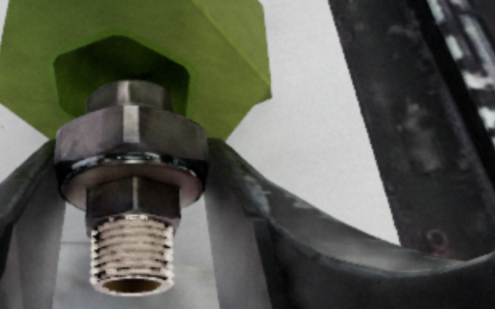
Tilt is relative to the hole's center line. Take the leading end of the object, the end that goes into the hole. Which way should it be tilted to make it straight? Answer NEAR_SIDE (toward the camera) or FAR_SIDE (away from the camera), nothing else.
FAR_SIDE
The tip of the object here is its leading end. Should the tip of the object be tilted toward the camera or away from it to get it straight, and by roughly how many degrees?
Away from the camera, 8°
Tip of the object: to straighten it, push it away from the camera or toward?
Away
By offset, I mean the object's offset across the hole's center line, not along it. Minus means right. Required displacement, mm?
4 mm
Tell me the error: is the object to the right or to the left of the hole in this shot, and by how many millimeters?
To the right, 4 millimeters
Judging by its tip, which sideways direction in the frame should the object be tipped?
Right
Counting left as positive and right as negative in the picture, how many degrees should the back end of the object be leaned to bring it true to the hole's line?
9°
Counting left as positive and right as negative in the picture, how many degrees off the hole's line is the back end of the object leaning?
-9°
